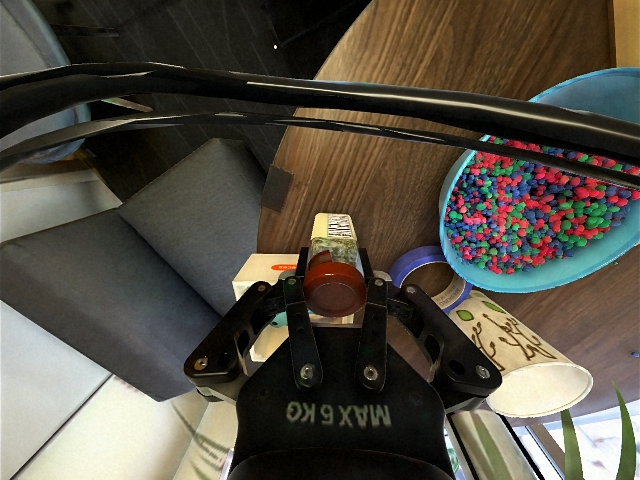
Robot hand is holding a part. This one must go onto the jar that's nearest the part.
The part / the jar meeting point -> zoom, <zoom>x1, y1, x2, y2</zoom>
<zoom>300, 210, 410, 320</zoom>
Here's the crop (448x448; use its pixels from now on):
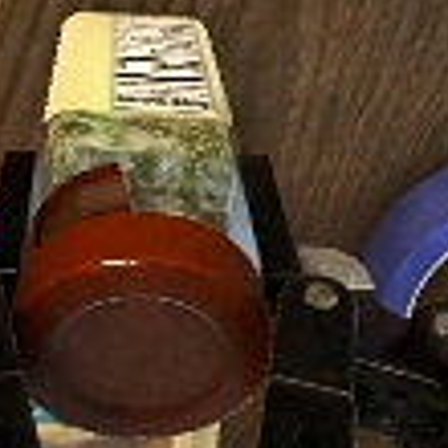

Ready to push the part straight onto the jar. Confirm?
Not yet. Tilt the part's back end 8 deg to the near side, pivoting on its leading end. Shift the part 1.8 mm to the far side. Then slide it straight on.

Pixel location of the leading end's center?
(137, 306)

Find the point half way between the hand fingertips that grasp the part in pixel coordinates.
(133, 182)

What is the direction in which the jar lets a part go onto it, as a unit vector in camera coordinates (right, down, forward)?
[0.04, -0.43, 0.90]

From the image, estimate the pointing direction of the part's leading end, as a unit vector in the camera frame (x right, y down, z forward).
[0.04, -0.55, 0.83]

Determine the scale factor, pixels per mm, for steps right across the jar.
5.3

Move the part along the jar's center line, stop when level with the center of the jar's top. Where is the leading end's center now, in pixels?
(136, 278)

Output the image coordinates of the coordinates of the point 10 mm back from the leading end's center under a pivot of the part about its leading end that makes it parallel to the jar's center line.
(138, 344)

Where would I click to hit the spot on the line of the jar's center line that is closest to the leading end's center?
(136, 314)
